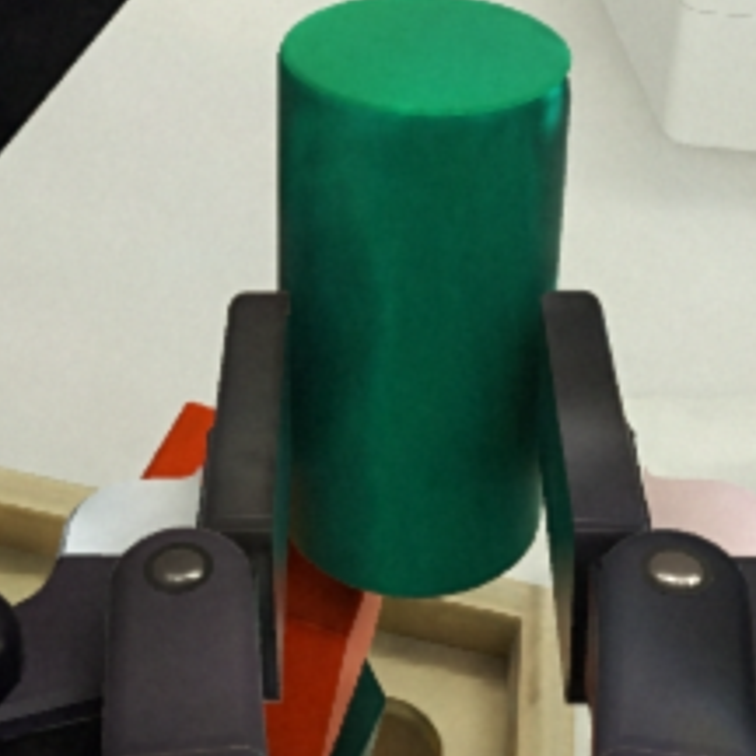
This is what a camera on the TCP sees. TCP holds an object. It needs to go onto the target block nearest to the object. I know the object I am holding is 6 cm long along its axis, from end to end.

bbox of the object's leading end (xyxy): [278, 426, 540, 604]
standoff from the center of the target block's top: 3.5 mm
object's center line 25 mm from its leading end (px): [415, 329]
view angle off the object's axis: 50 degrees
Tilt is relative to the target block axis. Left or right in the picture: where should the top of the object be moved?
Right
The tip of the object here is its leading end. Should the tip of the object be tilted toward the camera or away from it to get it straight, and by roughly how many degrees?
Away from the camera, 3°
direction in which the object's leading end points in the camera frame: [0.00, 0.92, 0.38]
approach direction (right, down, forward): [-0.14, 0.88, 0.45]
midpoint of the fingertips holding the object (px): [416, 363]
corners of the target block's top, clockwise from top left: [186, 393], [412, 468], [350, 640], [96, 550]
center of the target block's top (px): [262, 507]
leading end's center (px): [409, 509]
